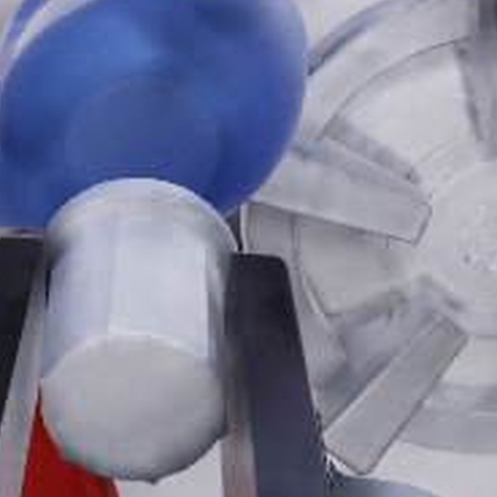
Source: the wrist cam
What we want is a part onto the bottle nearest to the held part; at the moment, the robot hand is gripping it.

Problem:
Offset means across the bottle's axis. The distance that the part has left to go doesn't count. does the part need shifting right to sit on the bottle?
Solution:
no
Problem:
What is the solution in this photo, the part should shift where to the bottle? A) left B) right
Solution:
A
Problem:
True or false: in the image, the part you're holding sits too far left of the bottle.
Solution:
False
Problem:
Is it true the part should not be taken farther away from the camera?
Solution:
Yes
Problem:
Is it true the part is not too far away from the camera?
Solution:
No
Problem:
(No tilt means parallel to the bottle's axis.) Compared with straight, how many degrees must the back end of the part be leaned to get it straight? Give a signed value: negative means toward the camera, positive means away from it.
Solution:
-8°
